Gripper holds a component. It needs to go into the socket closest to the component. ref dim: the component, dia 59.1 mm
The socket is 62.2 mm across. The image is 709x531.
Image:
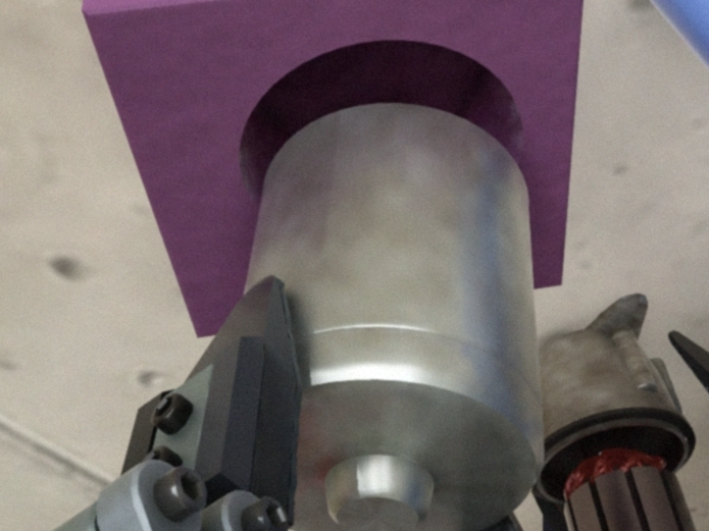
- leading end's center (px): (396, 206)
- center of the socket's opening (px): (383, 157)
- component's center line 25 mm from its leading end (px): (391, 290)
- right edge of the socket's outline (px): (523, 133)
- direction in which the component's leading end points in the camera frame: [0.00, -0.71, 0.71]
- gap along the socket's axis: 5.1 mm
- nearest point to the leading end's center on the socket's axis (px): (386, 173)
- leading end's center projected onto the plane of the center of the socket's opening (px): (393, 190)
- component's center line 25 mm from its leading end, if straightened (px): (410, 291)
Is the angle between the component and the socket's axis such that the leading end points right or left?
right
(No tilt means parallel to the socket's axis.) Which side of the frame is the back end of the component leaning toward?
Left
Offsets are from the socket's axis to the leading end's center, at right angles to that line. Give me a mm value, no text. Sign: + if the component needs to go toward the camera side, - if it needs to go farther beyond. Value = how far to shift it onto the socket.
10.6
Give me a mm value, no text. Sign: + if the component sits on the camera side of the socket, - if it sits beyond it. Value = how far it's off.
-10.6
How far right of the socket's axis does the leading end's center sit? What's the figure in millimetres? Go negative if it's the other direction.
0.8
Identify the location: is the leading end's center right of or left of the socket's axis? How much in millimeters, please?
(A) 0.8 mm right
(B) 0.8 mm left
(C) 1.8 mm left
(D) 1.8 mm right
A
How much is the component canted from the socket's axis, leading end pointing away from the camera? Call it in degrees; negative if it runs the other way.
2
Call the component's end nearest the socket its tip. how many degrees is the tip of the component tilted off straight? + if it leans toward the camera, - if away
-2°
